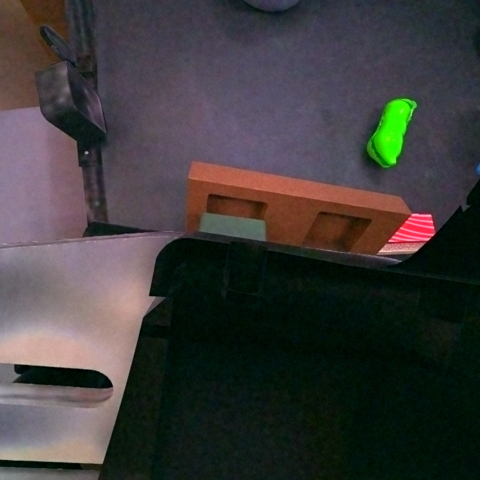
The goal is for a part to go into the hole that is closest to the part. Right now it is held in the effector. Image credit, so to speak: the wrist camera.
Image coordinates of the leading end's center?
(230, 236)
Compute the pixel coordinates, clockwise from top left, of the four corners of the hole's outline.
(207, 193), (268, 203), (254, 243), (202, 236)
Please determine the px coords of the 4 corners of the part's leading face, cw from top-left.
(201, 211), (266, 220), (253, 256), (199, 250)
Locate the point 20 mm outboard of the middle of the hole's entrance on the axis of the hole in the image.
(232, 242)
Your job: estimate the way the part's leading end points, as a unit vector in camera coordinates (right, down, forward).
[0.04, -0.79, 0.62]
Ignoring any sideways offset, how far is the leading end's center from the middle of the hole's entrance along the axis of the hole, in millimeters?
17 mm
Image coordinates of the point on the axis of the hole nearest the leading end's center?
(232, 238)
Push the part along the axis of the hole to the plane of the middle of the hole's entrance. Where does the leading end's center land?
(231, 218)
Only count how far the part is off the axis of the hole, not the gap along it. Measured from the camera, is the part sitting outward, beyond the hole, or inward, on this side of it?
Inward
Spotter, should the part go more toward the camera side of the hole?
No
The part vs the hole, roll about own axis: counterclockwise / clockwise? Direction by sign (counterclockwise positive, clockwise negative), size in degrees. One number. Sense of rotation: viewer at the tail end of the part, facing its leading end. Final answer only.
2
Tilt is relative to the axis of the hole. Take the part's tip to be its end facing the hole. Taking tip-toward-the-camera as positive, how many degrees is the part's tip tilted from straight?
6 degrees
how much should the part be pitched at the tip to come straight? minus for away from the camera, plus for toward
-6°
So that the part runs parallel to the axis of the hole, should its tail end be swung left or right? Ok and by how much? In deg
Right, 1 degree
